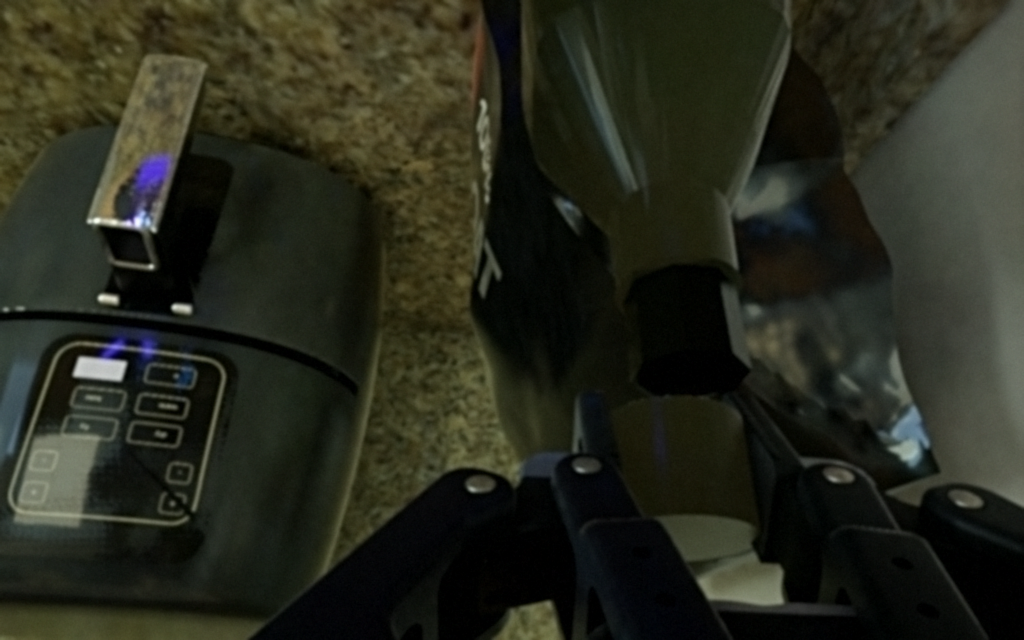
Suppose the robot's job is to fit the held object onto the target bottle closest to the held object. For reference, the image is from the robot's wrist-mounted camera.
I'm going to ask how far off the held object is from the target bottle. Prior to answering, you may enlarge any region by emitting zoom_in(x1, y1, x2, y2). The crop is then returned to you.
zoom_in(540, 280, 830, 570)
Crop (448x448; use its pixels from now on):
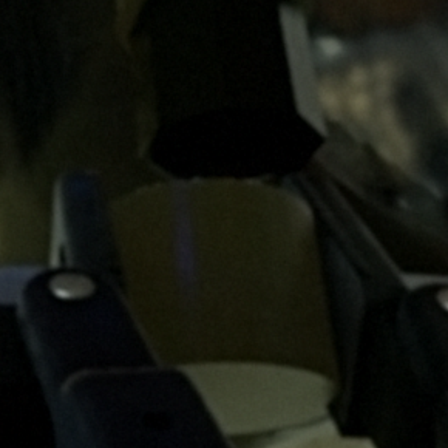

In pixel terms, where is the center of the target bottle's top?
(232, 150)

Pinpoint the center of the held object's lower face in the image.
(199, 226)

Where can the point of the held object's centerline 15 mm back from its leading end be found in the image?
(209, 325)

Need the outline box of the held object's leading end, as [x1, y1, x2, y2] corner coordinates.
[89, 175, 312, 270]

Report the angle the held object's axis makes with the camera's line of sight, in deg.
65.0°

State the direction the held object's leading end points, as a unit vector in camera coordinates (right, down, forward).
[0.04, -0.83, 0.56]

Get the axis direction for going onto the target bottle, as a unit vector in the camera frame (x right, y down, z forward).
[0.01, -0.85, 0.52]

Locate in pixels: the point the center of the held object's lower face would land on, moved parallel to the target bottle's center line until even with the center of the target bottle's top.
(192, 169)

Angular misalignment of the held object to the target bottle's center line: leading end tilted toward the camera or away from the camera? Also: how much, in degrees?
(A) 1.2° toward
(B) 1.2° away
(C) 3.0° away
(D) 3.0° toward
C

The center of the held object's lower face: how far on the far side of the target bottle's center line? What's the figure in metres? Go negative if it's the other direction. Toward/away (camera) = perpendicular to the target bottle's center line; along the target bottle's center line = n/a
0.0052

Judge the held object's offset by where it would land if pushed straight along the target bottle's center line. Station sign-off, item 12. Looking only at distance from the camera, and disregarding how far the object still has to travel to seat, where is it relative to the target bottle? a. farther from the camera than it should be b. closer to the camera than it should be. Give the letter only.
a

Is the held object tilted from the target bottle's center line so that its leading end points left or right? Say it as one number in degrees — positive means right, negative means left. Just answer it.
0.8

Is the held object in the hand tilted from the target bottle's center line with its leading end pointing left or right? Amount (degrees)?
Right, 0.8°
